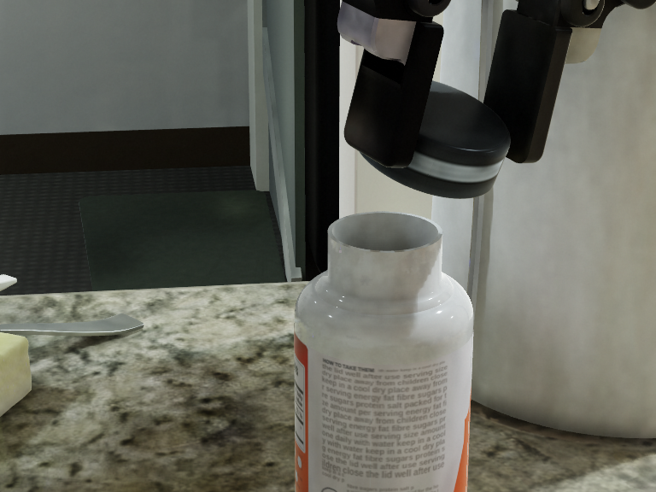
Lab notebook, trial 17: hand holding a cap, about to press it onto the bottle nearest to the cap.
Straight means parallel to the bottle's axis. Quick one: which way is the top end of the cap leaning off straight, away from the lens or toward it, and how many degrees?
Toward the lens, 9°

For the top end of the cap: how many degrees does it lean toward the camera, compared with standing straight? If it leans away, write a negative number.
+9°

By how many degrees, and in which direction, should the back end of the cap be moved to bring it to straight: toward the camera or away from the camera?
9°, away from the camera

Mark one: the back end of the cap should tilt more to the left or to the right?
left

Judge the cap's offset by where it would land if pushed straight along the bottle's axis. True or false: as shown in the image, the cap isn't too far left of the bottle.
True

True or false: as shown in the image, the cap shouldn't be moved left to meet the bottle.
False

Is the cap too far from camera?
No

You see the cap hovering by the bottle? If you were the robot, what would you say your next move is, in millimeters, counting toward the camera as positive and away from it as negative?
-3.1 mm
